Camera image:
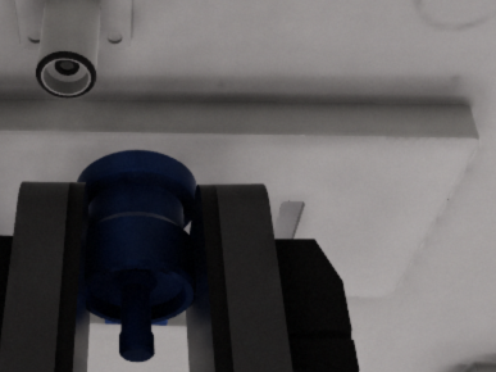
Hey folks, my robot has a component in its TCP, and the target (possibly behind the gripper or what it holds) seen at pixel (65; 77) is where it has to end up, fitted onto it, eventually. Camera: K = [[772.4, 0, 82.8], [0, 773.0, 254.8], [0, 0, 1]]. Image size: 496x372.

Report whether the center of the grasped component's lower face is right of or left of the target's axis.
right

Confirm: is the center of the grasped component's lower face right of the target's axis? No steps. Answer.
yes

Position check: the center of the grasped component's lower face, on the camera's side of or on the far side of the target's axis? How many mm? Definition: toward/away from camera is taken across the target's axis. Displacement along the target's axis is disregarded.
camera's side, 3.4 mm

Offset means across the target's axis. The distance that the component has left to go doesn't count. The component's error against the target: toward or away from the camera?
Toward
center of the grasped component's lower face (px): (135, 187)
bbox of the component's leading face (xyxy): [75, 147, 196, 223]
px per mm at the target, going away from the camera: 5.4
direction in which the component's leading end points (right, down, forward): [0.04, -0.83, 0.56]
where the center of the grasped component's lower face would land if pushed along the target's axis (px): (138, 62)
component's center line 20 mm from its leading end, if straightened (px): (132, 338)
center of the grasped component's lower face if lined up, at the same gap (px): (54, 200)
